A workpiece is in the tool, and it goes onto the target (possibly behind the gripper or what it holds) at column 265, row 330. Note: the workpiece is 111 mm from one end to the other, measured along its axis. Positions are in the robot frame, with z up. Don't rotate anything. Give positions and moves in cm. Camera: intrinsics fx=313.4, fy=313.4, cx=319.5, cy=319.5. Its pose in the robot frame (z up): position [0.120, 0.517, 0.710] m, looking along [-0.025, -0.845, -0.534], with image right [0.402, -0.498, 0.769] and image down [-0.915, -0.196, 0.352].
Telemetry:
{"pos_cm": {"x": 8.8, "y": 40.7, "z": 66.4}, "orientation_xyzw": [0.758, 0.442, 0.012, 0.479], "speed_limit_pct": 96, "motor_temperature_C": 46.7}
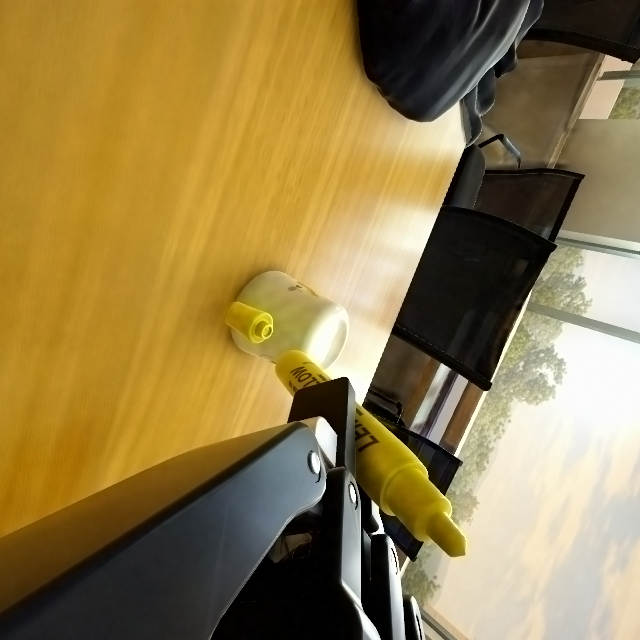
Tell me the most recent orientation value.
[0.758, 0.442, 0.012, 0.479]

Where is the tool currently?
{"x": 8.8, "y": 40.7, "z": 66.4}

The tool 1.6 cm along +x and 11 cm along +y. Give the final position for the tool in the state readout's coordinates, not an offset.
{"x": 10.4, "y": 51.7, "z": 66.4}

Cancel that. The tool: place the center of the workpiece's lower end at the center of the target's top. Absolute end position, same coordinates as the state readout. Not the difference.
{"x": 9.8, "y": 40.8, "z": 63.9}
